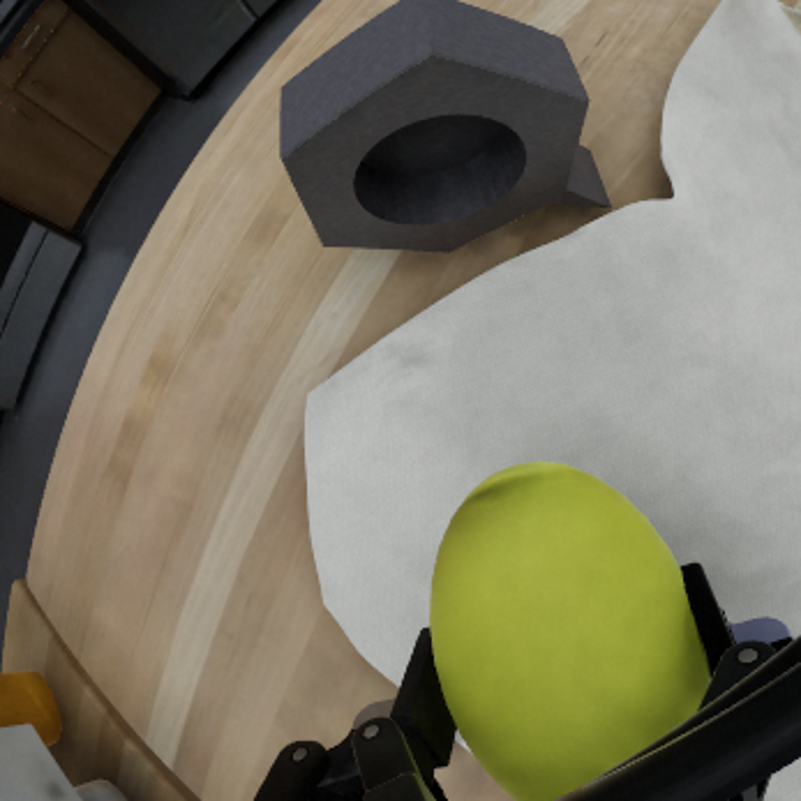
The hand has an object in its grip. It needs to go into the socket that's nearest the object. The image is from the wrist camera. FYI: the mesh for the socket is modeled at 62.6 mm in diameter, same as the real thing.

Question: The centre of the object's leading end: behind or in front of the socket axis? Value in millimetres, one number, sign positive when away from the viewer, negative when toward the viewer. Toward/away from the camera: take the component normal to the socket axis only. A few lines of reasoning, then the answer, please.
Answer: Leading end at [514, 465], socket at [441, 175]
Gap along the axis ≈ 108.5 mm
Pushed straight in, it lands at [438, 150]
Its miss has a component of 24.7 px toward the viewer
Scale that way ≈ 1.75 px/mm
Offset = 24.7 / 1.75 = 14.1 mm
So: -14.1
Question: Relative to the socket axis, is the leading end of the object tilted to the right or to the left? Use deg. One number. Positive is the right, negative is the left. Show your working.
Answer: Leading end at [514, 465]
50 mm back along its center line: [567, 641]
If it were straight, that would be at [564, 642]
The difference has a component of 3.3 px to the right
At about 3.71 px/mm, that's 3.3 / 3.71 = 0.9 mm
Its back end leans asin(0.9 / 50) = 1° that way, so its leading end points to the left
So: -1
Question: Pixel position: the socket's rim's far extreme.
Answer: [451, 220]
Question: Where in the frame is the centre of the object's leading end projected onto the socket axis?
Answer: [512, 471]
